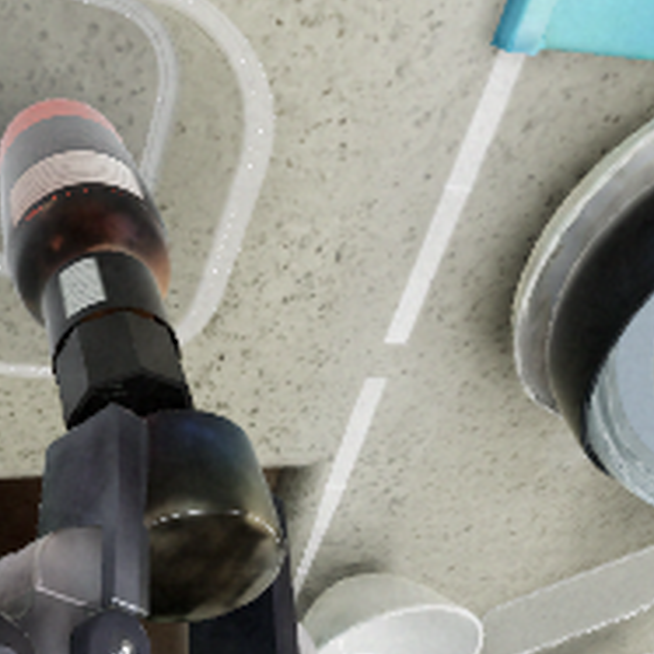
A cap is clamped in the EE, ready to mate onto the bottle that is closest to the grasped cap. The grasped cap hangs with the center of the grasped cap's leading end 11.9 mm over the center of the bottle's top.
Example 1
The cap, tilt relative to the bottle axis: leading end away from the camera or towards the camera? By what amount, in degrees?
Towards, 2°
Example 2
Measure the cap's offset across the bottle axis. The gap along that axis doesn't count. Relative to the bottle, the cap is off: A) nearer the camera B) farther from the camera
B
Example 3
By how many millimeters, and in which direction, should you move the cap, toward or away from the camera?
4.2 mm toward the camera
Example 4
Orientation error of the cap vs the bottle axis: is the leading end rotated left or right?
Right
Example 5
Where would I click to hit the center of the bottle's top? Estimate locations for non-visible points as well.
[134, 423]
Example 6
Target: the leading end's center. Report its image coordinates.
[171, 470]
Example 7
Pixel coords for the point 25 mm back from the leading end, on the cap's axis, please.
[197, 574]
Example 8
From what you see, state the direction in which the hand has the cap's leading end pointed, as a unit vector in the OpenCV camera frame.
[-0.17, -0.68, 0.71]
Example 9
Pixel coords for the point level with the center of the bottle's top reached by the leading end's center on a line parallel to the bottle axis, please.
[159, 431]
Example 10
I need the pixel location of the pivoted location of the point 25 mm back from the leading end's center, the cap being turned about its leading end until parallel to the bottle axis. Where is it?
[202, 569]
